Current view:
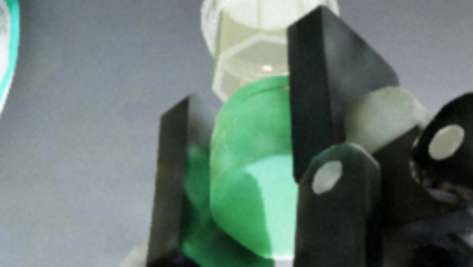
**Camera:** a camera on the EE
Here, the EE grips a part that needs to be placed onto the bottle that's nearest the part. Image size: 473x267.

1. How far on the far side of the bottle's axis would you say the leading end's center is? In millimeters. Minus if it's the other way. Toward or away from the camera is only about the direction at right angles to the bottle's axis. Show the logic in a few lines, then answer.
Leading end at (287, 131), bottle at (270, 80)
Gap along the axis ≈ 8.7 mm
Pushed straight on, it lands at (286, 99)
Its miss has a component of 19.0 px away from the camera
Scale that way ≈ 4.39 px/mm
Offset = 19.0 / 4.39 = 4.3 mm
=> 4.3

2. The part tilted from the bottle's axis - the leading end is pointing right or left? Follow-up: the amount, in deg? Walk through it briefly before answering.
Leading end at (287, 131)
10 mm back along its center line: (288, 172)
If it were straight, that would be at (288, 172)
The difference has a component of 0.2 px right
At about 6.09 px/mm, that's 0.2 / 6.09 = 0.0 mm
Its tail end leans asin(0.0 / 10) = 0° that way
=> 0°

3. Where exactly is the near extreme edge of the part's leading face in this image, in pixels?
(286, 74)

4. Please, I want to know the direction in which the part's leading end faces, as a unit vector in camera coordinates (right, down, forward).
[0.00, -0.60, 0.80]

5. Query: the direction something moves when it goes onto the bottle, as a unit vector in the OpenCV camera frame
[0.00, -0.60, 0.80]

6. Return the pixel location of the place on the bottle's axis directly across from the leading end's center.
(270, 112)
